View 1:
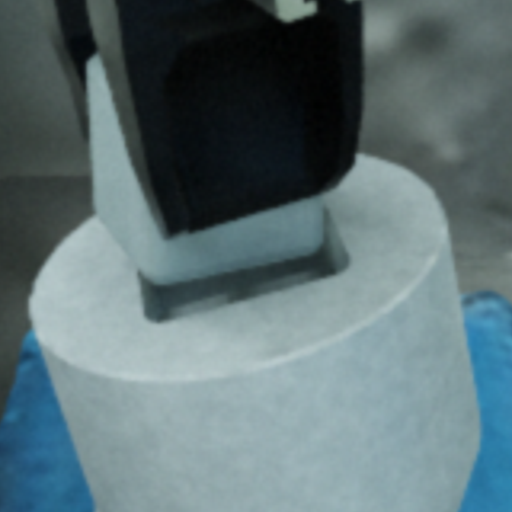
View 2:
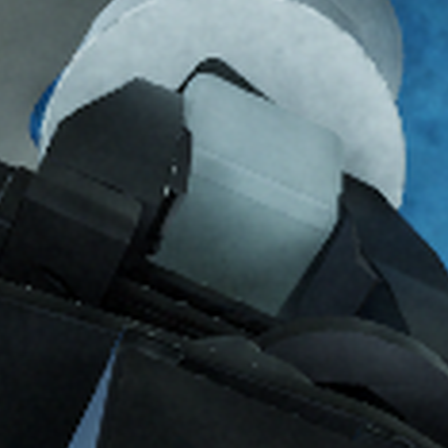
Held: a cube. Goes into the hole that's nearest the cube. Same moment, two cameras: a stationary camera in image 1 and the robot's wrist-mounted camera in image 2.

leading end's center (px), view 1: [206, 237]
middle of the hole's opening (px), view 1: [236, 248]
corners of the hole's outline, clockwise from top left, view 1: [131, 228], [314, 179], [355, 269], [146, 327]
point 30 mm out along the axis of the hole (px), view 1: [185, 46]
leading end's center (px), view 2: [239, 163]
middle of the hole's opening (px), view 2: [221, 173]
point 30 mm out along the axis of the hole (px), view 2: [221, 253]
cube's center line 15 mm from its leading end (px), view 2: [228, 218]
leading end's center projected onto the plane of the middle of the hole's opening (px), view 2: [238, 158]
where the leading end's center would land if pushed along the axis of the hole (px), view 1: [211, 253]
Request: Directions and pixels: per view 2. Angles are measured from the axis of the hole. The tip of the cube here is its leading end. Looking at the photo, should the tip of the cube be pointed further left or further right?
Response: It should be pointed further left.
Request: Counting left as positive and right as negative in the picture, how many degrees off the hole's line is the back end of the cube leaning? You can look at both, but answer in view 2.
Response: 6°
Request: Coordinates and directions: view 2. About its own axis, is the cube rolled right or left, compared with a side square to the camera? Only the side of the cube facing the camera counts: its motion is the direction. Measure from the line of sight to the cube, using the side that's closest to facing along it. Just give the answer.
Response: right
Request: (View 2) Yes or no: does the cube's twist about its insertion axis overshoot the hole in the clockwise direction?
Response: No
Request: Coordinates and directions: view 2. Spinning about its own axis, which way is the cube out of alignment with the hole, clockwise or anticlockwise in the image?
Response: It's out anticlockwise.
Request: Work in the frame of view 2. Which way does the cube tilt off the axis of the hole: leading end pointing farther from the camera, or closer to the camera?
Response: closer
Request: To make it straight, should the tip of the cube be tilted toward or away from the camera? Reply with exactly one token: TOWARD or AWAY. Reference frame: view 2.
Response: AWAY
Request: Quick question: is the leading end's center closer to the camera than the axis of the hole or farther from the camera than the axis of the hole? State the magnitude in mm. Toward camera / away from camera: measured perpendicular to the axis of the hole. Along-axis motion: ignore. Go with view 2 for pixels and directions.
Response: 2.4 mm closer
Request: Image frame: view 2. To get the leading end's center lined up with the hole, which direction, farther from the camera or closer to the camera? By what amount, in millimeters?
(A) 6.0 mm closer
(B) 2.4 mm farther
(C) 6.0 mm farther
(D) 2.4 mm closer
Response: B
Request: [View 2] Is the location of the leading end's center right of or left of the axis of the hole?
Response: right
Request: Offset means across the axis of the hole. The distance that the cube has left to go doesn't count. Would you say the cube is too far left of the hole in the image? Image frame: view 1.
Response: Yes
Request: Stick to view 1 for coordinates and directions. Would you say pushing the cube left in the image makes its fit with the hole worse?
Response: Yes
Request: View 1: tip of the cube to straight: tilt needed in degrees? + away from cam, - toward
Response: +2°
